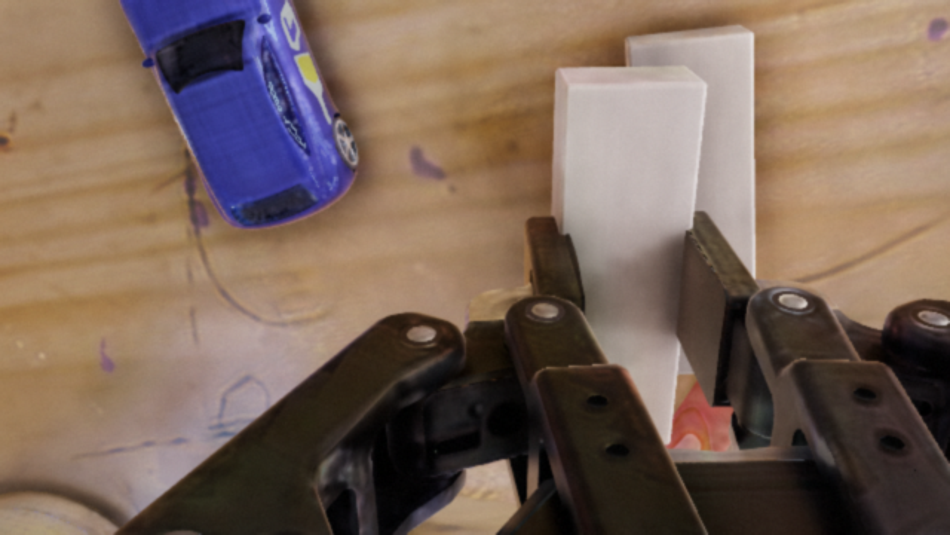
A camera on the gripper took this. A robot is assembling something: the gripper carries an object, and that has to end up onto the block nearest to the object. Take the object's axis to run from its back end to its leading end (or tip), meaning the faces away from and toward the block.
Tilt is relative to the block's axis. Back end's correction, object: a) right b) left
b

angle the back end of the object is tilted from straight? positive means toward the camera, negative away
-6°

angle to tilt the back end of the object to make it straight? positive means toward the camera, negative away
+6°

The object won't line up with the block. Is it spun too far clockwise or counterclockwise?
It's spun 6° too far clockwise.

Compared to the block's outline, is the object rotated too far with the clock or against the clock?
with

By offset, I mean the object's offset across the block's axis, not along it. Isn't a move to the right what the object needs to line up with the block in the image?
Yes

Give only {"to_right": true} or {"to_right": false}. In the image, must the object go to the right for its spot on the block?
{"to_right": true}
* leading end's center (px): (609, 252)
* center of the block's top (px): (695, 218)
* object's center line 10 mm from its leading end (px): (618, 272)
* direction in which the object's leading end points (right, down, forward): [-0.03, -0.41, 0.91]

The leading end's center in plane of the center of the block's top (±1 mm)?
no
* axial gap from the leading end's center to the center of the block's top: 12.8 mm
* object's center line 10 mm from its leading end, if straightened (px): (611, 269)
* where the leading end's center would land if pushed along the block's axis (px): (607, 231)
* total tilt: 9°
